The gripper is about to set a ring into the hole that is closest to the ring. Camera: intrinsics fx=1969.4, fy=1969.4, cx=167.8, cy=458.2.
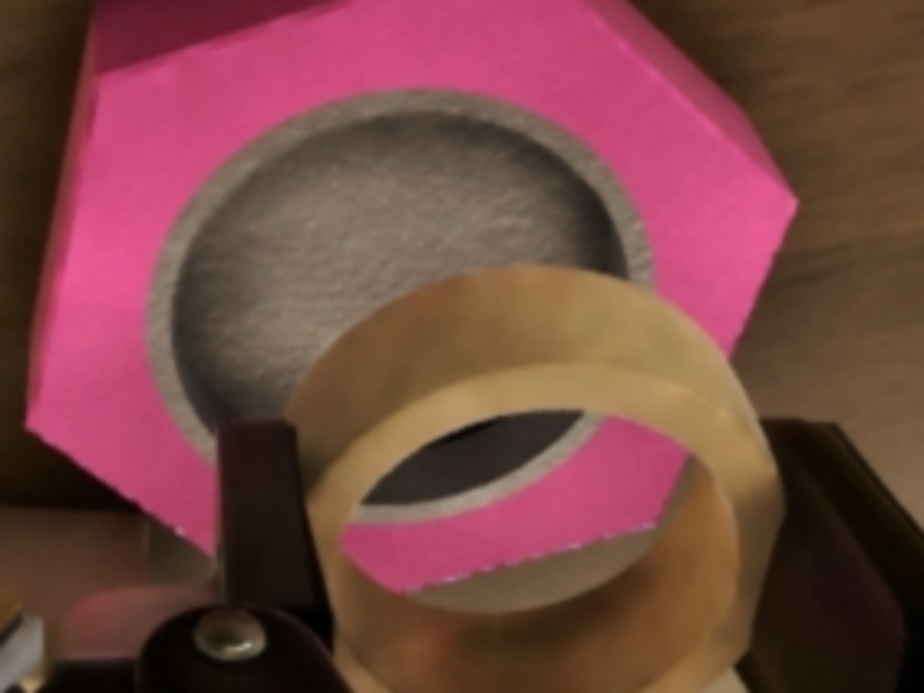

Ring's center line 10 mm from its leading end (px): x=524, y=539
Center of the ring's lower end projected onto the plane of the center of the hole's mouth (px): x=470, y=337
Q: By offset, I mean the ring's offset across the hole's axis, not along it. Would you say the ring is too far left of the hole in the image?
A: No
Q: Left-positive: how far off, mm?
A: -6.1 mm
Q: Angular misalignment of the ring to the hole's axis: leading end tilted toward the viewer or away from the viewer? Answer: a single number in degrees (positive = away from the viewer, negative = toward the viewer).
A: 0
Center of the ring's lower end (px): x=506, y=467
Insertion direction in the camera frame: [-0.02, -0.58, 0.81]
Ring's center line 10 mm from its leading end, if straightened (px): x=526, y=538
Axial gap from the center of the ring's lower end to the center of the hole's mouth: 21.0 mm
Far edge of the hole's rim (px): x=446, y=498
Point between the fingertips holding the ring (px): x=508, y=517
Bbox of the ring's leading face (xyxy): [268, 262, 745, 645]
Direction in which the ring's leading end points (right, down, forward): [-0.01, -0.59, 0.81]
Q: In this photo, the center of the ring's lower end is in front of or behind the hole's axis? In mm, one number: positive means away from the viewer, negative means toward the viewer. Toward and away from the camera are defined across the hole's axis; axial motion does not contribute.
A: 3.6
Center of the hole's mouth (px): x=399, y=322
